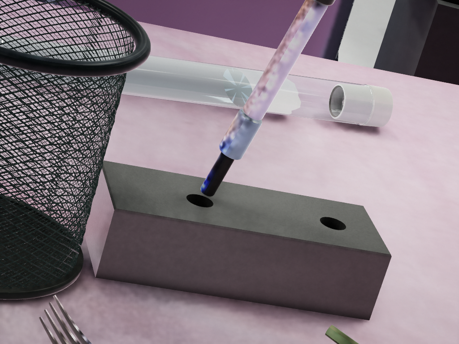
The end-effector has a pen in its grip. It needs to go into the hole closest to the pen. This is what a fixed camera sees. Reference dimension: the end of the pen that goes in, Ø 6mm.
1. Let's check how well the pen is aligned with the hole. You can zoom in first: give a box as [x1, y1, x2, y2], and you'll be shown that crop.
[160, 110, 260, 210]
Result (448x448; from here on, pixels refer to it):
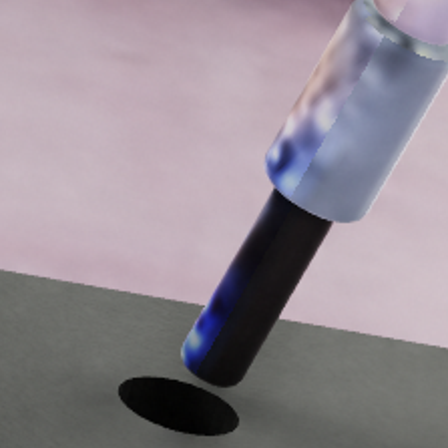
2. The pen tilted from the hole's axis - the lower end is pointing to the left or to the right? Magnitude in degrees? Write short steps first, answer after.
Lower end at (206, 372)
30 mm back along its center line: (370, 91)
If it were straight, that would be at (299, 62)
The difference has a component of 76.1 px to the right
At about 11.7 px/mm, that's 76.1 / 11.7 = 6.5 mm
Its upper end leans asin(6.5 / 30) = 13° that way, so its lower end points to the left
Final answer: Left, 13°
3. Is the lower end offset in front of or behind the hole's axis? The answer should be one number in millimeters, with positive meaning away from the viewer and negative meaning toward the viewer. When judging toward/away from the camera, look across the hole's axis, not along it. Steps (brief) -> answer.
Lower end at (206, 372), hole at (178, 406)
Gap along the axis ≈ 1.9 mm
Pushed straight in, it lands at (200, 391)
Its miss has a component of 19.9 px away from the viewer
Scale that way ≈ 4.53 px/mm
Offset = 19.9 / 4.53 = 4.4 mm
Final answer: 4.4
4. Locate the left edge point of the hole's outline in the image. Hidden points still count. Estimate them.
(118, 387)
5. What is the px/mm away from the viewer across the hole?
4.6
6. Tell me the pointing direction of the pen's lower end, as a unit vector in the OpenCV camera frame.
[-0.47, 0.81, 0.36]
